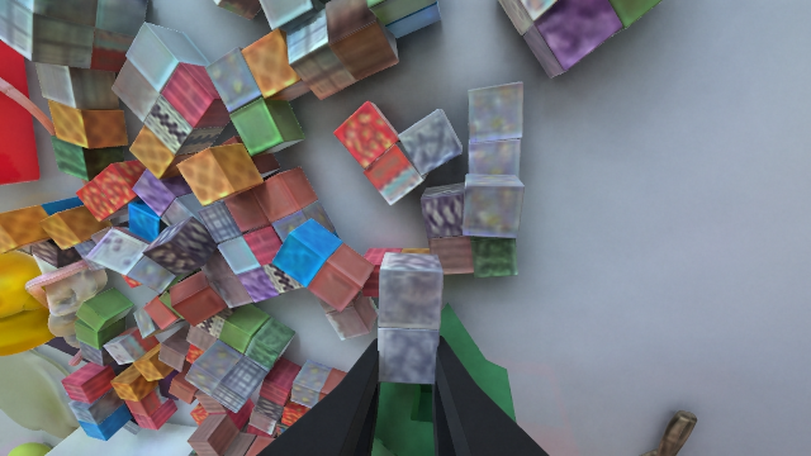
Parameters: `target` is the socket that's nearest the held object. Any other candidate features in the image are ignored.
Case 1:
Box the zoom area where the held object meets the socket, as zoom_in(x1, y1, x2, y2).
zoom_in(260, 180, 520, 440)
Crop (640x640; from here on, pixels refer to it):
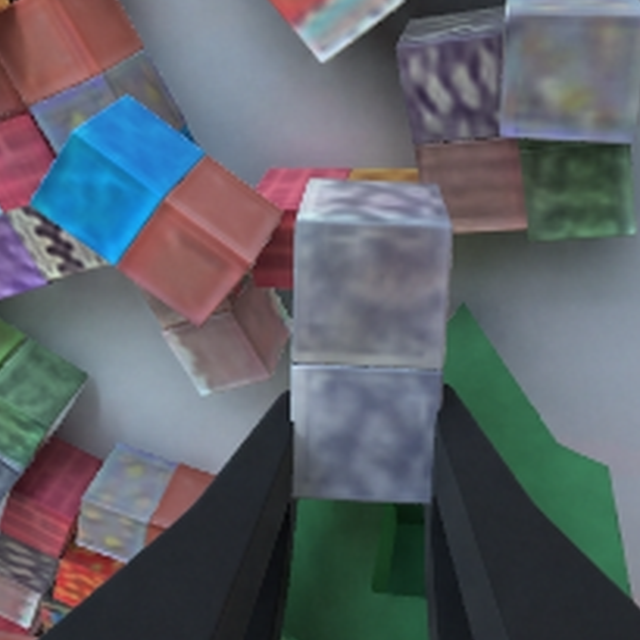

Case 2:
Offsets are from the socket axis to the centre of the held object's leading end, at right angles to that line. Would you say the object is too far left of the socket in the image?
Yes

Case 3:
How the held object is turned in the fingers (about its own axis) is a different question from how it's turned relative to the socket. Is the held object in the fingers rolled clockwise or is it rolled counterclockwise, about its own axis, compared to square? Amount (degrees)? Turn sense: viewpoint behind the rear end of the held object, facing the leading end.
0.9 degrees counterclockwise

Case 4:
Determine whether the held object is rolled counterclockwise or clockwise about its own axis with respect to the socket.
counterclockwise

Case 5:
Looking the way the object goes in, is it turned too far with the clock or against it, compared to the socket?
Against it

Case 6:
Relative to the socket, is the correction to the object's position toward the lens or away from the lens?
Away from the lens

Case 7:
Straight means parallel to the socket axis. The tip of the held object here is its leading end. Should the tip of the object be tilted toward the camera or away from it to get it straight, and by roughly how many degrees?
Away from the camera, 10.3°

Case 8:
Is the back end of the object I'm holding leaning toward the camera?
No.

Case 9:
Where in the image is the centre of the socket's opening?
(447,532)

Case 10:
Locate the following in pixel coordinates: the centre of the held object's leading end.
(362,455)

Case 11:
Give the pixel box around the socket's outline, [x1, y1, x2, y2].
[370, 472, 518, 608]

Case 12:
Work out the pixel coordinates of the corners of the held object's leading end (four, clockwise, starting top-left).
(301,412), (424,418), (435,507), (287,500)

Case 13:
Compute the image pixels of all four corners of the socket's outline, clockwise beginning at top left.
(390,472), (515,480), (518,608), (370,592)

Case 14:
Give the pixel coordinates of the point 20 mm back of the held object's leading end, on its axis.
(367,332)

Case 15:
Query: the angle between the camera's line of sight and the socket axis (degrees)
38.3

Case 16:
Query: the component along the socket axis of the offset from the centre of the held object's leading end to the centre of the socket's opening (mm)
19.3

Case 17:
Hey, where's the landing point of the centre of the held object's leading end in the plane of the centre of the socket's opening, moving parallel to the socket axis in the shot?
(375,547)

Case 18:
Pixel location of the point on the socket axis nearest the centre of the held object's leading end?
(439,441)
